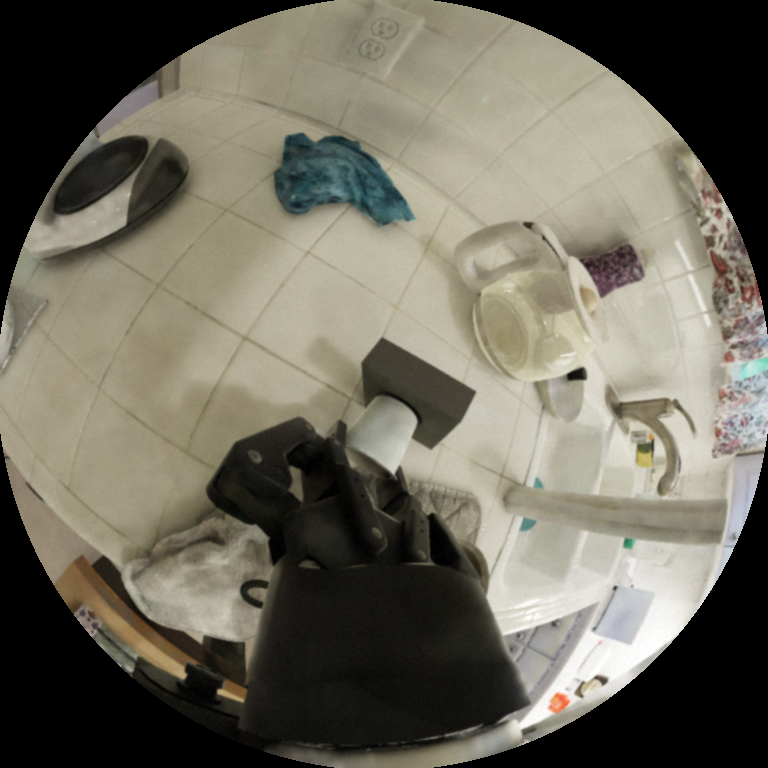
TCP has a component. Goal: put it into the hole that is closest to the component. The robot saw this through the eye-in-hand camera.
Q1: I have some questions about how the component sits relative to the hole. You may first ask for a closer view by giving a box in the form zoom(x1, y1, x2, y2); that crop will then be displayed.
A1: zoom(320, 340, 460, 480)
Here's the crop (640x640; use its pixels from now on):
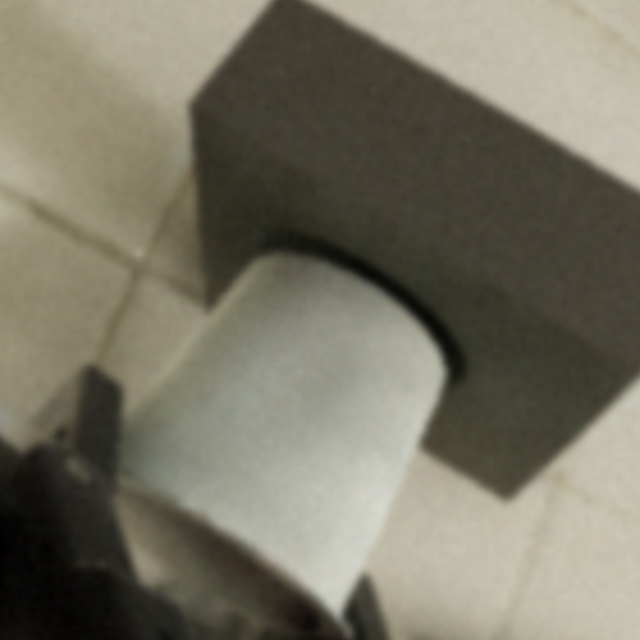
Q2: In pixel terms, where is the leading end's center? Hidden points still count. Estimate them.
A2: [348, 323]
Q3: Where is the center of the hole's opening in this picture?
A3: [357, 310]
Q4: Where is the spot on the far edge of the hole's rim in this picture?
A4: [335, 342]
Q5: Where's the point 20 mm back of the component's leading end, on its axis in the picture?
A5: [285, 424]
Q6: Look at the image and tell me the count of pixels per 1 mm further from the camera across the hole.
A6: 2.1
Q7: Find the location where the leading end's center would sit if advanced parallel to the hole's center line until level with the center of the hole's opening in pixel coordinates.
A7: [357, 310]
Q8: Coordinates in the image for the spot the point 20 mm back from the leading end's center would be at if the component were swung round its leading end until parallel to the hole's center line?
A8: [279, 424]
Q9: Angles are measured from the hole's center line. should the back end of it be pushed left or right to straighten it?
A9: left
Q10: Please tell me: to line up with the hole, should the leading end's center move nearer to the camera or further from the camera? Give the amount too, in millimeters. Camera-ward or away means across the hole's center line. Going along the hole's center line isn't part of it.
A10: Unclear from this view: probably between 6.0 mm nearer and 4.0 mm further. I'd look again from closer, or from another side.
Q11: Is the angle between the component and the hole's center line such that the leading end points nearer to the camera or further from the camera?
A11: further
